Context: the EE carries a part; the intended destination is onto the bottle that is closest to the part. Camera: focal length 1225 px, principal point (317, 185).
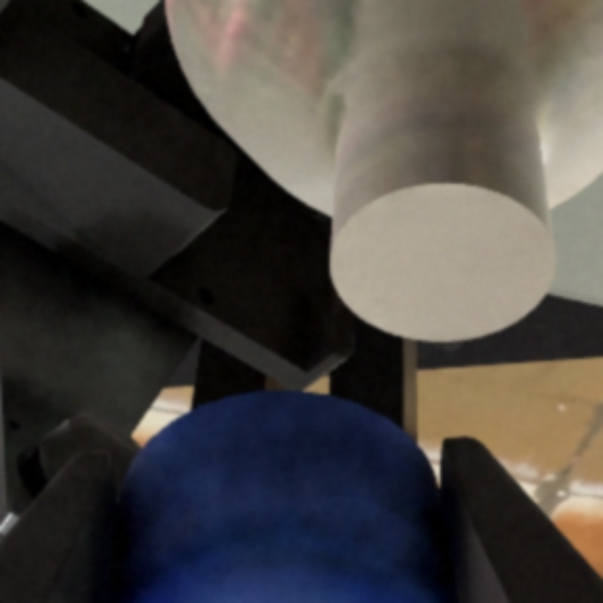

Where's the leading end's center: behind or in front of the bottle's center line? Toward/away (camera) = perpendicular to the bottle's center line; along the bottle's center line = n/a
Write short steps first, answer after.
Leading end at (280, 513), bottle at (441, 267)
Gap along the axis ≈ 31.8 mm
Pushed straight on, it lands at (302, 257)
Its miss has a component of 6.7 px toward the viewer
Scale that way ≈ 6.57 px/mm
Offset = 6.7 / 6.57 = 1.0 mm
Final answer: in front

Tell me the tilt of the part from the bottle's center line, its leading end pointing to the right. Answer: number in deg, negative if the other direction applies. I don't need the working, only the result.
-5

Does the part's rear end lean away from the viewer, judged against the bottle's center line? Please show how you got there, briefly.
If it were straight, the part would be seen about 57° from end-on
It's seen about 46° from end-on
Its rear end leans 57 - 46 = 11° toward the viewer, so its leading end points away from the viewer
Final answer: no

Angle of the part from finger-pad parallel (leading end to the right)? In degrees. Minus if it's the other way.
0
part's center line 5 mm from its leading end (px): (281, 557)
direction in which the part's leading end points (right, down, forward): [-0.04, -0.51, 0.86]
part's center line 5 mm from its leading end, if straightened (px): (275, 564)
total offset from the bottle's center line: 15.1 mm
